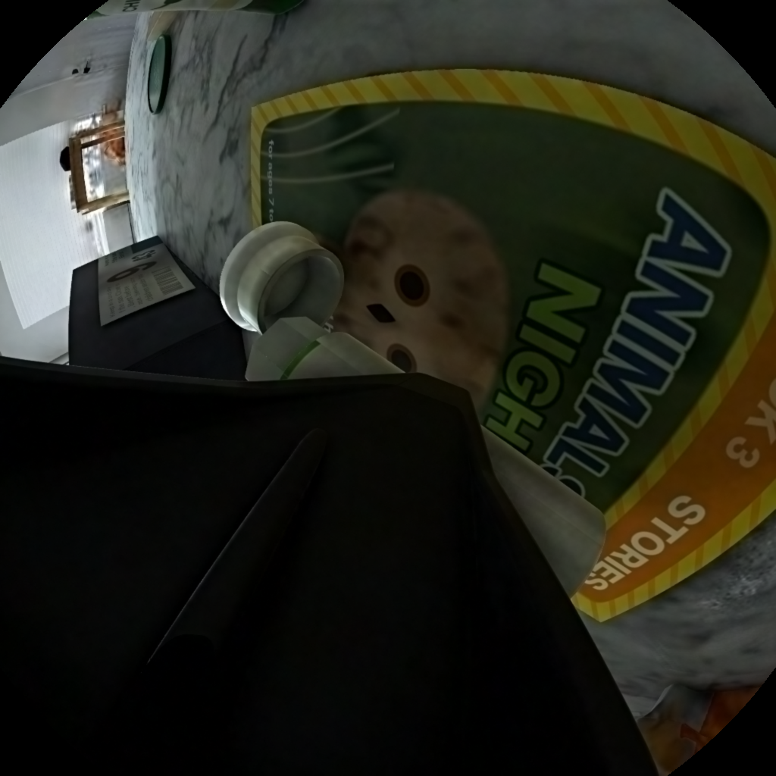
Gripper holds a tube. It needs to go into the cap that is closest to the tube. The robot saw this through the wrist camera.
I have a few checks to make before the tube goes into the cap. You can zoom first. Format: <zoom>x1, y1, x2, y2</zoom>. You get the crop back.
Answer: <zoom>140, 240, 390, 490</zoom>
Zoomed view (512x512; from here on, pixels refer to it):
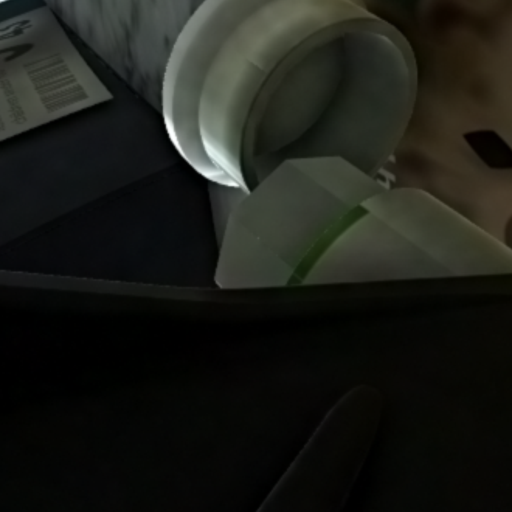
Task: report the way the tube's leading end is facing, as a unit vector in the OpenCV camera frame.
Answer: [-0.77, -0.55, 0.33]
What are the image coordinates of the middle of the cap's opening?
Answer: x=335, y=122
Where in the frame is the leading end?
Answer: x=289, y=234
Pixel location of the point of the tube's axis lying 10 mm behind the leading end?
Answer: x=339, y=275
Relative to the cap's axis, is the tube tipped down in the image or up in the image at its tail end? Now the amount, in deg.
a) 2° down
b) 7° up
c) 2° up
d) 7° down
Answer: c
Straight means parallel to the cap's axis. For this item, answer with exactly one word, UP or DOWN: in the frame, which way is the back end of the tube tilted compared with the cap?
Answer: UP
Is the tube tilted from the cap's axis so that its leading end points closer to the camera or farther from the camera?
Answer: closer
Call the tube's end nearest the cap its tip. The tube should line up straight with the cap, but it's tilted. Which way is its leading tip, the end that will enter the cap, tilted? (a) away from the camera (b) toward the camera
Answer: b
